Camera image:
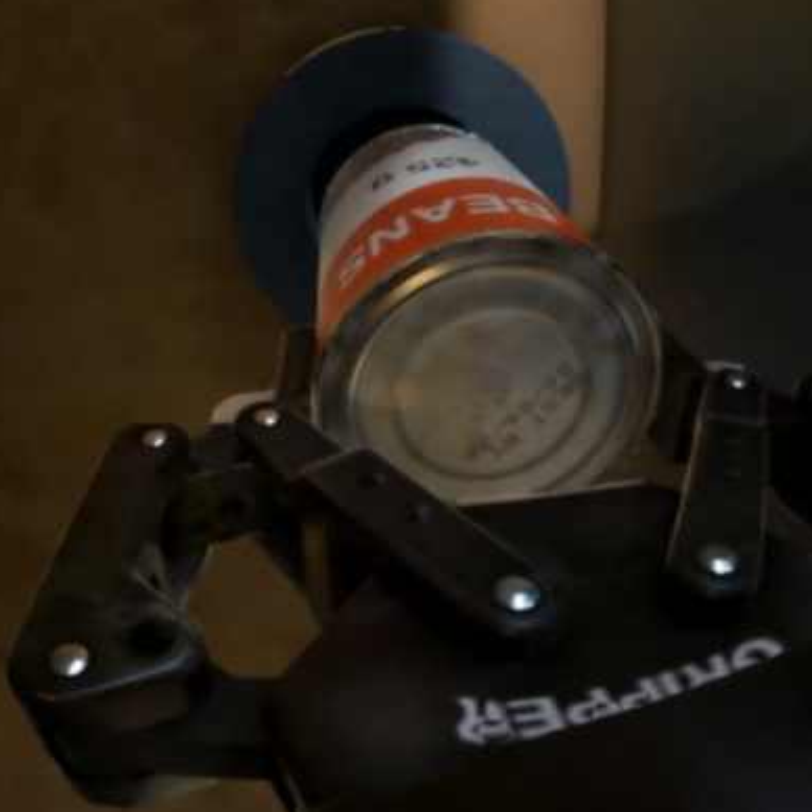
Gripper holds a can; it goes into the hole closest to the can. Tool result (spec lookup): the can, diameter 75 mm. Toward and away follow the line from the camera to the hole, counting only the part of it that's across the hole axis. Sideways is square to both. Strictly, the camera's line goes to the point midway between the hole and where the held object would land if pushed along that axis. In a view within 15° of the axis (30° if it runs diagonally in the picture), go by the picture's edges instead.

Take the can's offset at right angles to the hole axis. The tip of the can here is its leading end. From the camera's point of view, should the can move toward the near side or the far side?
Toward the near side.
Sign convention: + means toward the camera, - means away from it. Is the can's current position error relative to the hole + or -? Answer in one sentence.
The error is -.
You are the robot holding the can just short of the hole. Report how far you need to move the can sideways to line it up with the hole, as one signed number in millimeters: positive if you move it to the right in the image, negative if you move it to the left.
-3.5 mm
